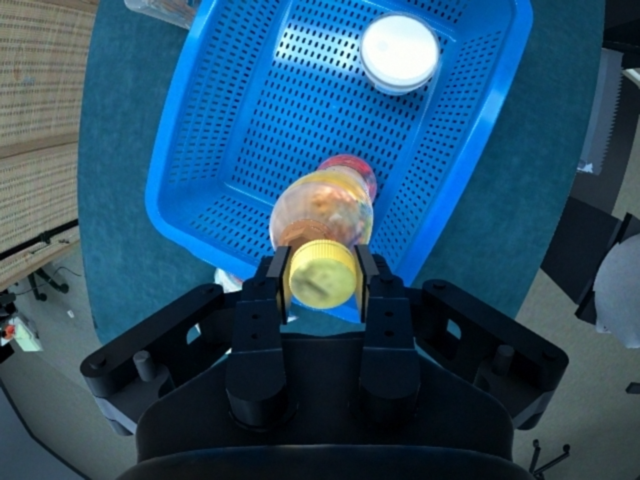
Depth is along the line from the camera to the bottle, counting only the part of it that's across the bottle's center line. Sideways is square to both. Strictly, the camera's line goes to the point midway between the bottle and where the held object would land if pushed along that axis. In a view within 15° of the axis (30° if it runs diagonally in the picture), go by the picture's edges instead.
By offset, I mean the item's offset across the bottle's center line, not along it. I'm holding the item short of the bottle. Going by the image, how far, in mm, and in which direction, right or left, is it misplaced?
11 mm, right

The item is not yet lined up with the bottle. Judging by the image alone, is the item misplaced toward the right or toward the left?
Toward the right

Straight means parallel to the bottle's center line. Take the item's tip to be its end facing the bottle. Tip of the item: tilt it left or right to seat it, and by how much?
Right by 12°

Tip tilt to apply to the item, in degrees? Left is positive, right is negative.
-12°

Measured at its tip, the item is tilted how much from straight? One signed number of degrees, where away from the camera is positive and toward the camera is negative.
-6°
